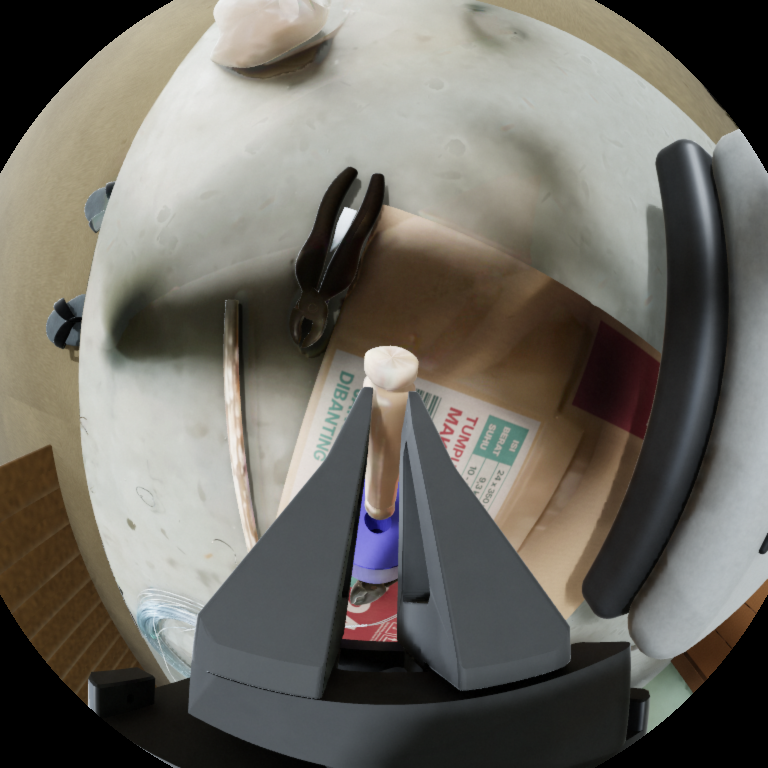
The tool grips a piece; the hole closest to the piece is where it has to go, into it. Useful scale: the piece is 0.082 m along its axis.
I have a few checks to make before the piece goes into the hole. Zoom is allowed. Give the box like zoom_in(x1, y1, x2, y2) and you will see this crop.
zoom_in(270, 380, 460, 570)
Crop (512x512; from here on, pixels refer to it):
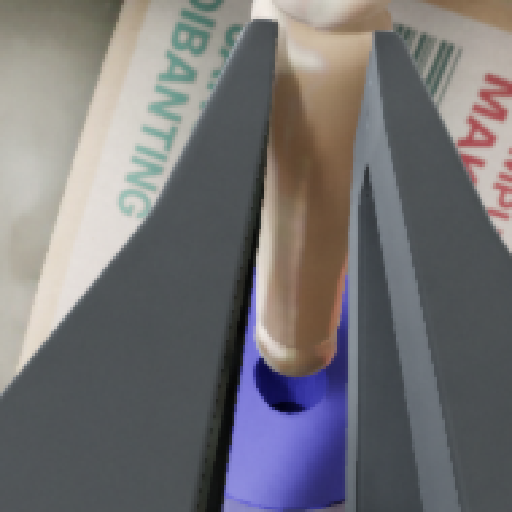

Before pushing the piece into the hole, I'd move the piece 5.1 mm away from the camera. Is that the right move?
No. Tilt the piece's rear end 9° towards the camera, pivoting on its leading end. Then make that move, and guide it straight in.

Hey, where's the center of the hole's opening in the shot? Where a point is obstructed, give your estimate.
(290, 378)

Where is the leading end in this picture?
(295, 343)

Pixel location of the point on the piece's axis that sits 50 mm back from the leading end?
(311, 146)

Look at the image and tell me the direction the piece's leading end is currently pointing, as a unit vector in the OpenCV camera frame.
[-0.05, 0.82, 0.57]

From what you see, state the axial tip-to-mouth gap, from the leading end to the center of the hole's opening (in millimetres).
32.3 mm

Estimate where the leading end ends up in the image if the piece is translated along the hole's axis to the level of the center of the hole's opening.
(291, 400)

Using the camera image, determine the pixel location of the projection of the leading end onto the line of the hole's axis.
(294, 317)

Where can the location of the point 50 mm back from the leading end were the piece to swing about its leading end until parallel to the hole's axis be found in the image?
(304, 191)

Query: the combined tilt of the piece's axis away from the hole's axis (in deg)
9°
